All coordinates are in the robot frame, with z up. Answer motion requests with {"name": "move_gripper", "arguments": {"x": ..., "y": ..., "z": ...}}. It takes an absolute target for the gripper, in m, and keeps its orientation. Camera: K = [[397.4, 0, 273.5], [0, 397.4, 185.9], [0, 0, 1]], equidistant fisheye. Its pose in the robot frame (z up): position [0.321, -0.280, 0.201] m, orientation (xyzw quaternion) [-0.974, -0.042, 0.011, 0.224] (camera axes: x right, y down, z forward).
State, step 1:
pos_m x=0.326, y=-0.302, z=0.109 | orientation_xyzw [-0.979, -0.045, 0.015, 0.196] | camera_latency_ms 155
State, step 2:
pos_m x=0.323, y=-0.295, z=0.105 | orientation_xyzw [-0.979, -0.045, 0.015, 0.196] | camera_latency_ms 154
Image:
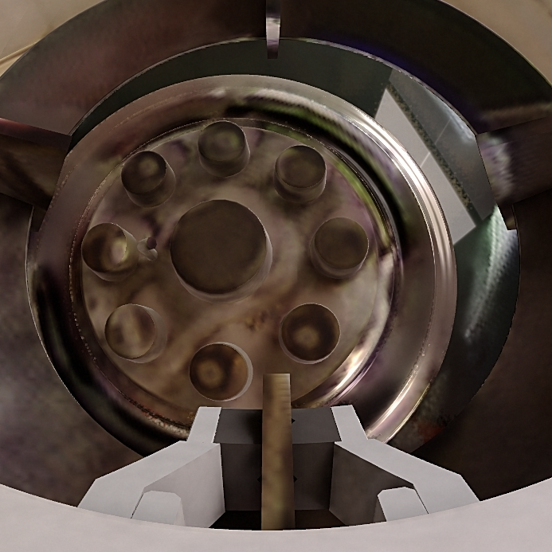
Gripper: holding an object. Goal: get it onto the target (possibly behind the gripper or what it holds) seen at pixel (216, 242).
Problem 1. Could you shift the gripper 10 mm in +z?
{"name": "move_gripper", "arguments": {"x": 0.323, "y": -0.295, "z": 0.115}}

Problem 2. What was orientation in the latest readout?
[-0.979, -0.045, 0.015, 0.196]

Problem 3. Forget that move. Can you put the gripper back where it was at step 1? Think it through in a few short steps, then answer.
Now at x=0.323, y=-0.295, z=0.105
Move by x=0.003, y=-0.007, z=0.004
x: 0.323 + 0.003 = 0.326
y: -0.295 - 0.007 = -0.302
z: 0.105 + 0.004 = 0.109
Final answer: {"name": "move_gripper", "arguments": {"x": 0.326, "y": -0.302, "z": 0.109}}

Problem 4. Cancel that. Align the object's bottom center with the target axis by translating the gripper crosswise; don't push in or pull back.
{"name": "move_gripper", "arguments": {"x": 0.299, "y": -0.297, "z": 0.105}}
